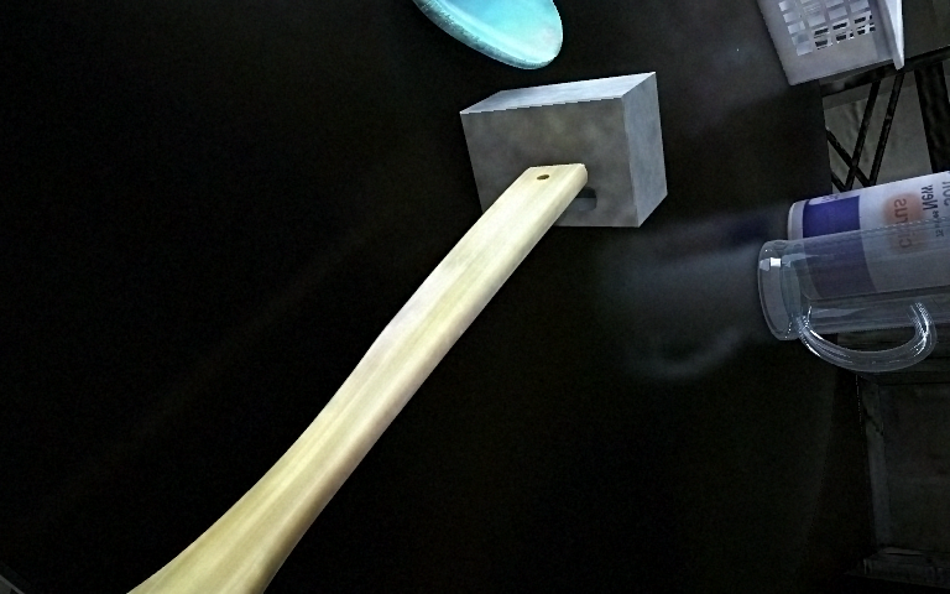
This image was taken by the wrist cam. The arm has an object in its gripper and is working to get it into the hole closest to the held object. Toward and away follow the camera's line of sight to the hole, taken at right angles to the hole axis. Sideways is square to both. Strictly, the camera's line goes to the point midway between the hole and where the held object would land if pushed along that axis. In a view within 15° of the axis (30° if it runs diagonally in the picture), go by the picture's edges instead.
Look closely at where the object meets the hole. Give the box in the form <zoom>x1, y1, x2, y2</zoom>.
<zoom>410, 10, 690, 290</zoom>
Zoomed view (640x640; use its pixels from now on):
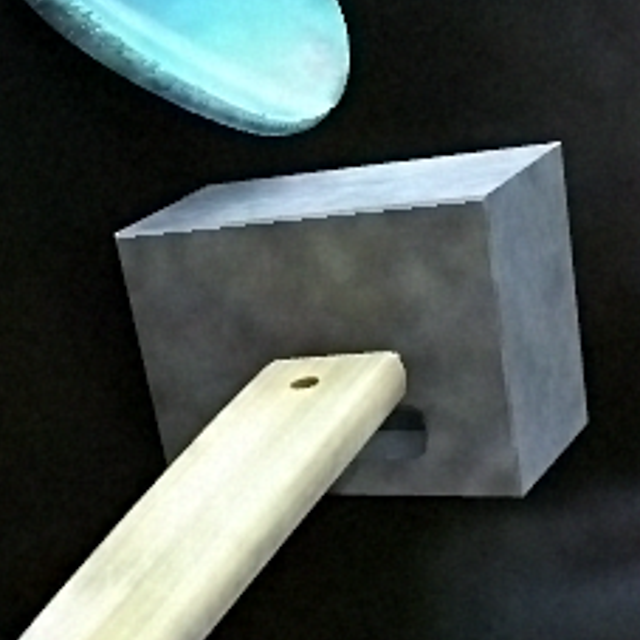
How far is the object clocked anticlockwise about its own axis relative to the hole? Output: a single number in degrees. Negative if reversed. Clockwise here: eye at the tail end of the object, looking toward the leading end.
1
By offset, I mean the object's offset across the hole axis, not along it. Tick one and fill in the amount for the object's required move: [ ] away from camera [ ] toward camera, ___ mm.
Away from camera, 10.2 mm
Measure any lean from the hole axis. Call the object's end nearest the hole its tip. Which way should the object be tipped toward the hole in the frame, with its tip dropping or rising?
dropping
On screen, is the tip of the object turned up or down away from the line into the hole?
up
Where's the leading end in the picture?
(338, 375)
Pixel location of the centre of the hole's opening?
(358, 432)
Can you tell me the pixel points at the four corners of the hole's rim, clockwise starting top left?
(288, 406), (423, 403), (431, 459), (297, 459)
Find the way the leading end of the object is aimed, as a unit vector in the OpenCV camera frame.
[0.46, -0.57, 0.68]
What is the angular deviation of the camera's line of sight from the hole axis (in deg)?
34°
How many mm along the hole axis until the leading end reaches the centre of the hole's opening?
8.8 mm
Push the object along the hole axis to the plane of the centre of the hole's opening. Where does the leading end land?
(359, 358)
